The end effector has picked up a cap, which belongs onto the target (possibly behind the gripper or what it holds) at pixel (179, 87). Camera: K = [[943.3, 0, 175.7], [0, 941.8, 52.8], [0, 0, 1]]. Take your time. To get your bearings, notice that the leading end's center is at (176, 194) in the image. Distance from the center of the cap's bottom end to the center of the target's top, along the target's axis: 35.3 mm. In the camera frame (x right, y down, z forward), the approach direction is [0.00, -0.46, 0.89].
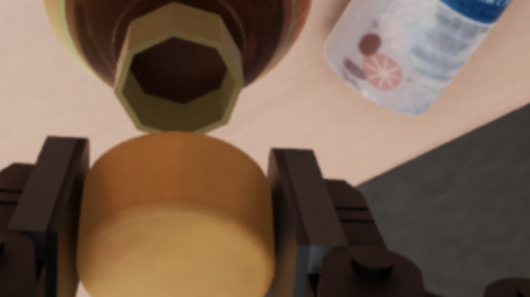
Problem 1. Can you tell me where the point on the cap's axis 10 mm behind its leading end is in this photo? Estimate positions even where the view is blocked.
(175, 242)

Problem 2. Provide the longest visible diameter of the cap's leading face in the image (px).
189

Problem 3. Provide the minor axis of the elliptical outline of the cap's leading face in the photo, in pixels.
126

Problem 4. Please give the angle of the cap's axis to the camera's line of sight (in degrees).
49

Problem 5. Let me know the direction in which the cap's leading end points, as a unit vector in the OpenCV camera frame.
[0.02, -0.64, 0.76]

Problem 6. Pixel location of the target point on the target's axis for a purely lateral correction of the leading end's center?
(178, 193)

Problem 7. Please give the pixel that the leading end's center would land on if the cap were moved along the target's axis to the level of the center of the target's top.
(177, 88)

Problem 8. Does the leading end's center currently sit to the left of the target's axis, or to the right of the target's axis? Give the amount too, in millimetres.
0 mm

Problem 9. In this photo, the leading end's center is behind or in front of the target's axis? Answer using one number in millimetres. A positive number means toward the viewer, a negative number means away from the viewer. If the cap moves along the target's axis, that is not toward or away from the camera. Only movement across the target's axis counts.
0

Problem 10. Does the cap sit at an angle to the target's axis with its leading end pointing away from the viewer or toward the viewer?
toward

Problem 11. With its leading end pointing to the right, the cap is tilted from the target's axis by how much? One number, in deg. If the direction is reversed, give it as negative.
1
